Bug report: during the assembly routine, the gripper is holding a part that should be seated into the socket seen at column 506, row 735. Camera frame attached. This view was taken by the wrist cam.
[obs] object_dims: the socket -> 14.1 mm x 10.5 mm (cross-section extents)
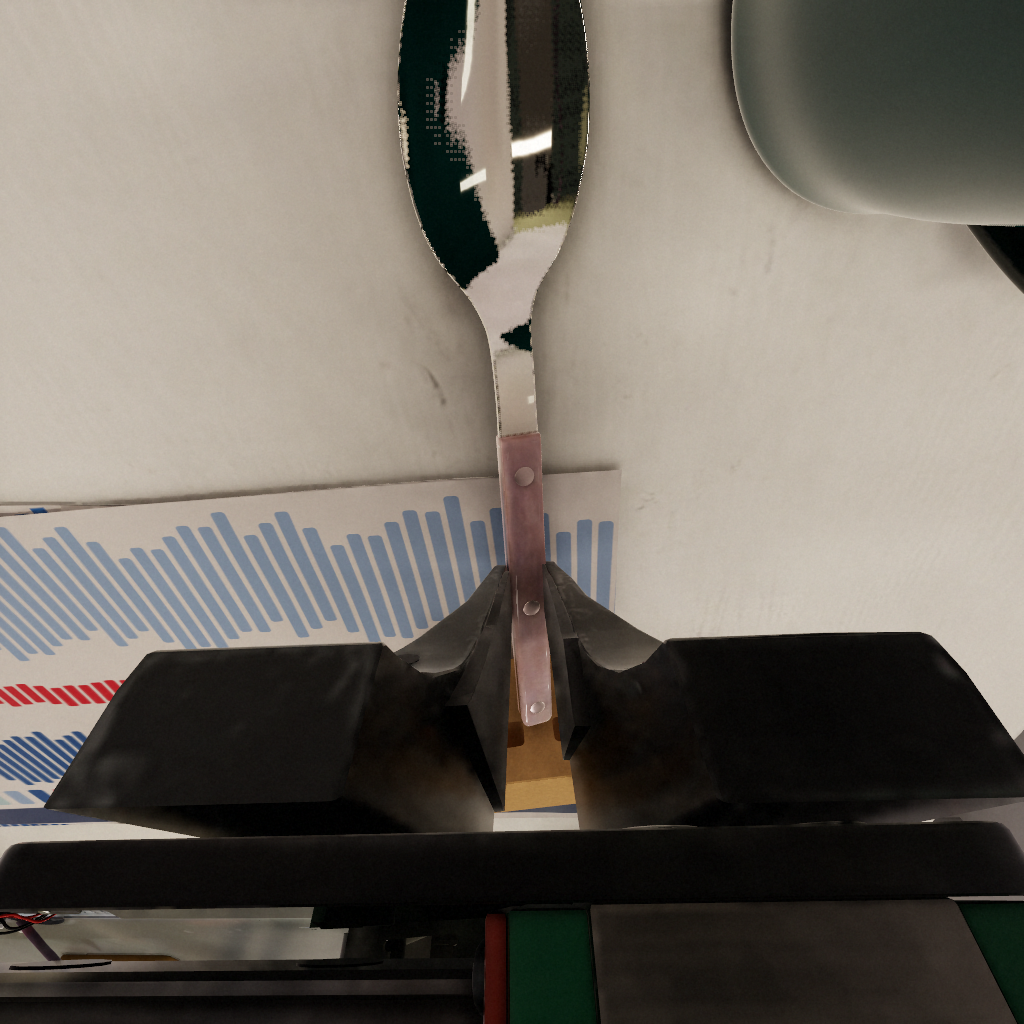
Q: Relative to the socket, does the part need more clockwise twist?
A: Yes.
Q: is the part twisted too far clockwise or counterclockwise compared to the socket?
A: counterclockwise
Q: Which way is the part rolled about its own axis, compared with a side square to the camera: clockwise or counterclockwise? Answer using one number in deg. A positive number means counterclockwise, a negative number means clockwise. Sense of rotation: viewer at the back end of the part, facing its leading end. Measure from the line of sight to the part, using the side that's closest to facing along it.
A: 15
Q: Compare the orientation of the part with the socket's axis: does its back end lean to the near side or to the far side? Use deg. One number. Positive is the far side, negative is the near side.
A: 8
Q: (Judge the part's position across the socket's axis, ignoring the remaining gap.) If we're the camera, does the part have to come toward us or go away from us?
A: away from us
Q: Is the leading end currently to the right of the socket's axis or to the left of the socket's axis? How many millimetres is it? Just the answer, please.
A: 12 mm right
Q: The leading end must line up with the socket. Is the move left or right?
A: left
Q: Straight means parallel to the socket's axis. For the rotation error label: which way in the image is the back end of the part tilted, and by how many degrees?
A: Right, 2°
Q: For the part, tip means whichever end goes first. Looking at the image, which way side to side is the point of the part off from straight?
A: Left
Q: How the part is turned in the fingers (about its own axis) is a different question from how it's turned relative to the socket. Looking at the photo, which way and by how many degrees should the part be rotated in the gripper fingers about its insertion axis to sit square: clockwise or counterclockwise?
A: clockwise, 17°
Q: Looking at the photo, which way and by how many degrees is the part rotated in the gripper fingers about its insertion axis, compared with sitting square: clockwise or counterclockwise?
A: counterclockwise, 17°
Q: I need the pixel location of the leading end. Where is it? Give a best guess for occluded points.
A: [535, 719]
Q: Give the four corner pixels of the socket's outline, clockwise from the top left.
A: [489, 724], [522, 720], [525, 745], [489, 749]
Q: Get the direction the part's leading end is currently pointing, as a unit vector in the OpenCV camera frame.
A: [0.07, 0.90, 0.43]
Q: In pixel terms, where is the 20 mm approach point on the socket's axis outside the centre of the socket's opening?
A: [501, 706]
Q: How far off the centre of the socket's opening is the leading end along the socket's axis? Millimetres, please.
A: 11 mm
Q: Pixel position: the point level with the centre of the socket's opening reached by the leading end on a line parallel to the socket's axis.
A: [537, 734]
